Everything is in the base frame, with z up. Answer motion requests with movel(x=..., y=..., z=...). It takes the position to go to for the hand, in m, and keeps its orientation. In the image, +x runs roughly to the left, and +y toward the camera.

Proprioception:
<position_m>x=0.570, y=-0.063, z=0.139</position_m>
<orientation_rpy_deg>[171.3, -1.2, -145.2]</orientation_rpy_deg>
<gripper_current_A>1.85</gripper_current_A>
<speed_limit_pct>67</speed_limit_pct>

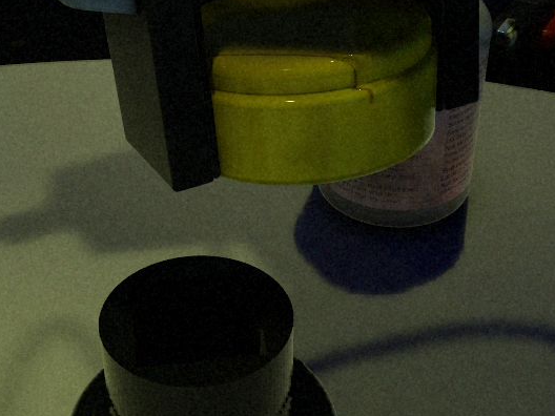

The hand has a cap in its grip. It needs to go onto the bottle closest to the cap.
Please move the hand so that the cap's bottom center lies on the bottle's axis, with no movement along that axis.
movel(x=0.586, y=-0.053, z=0.139)
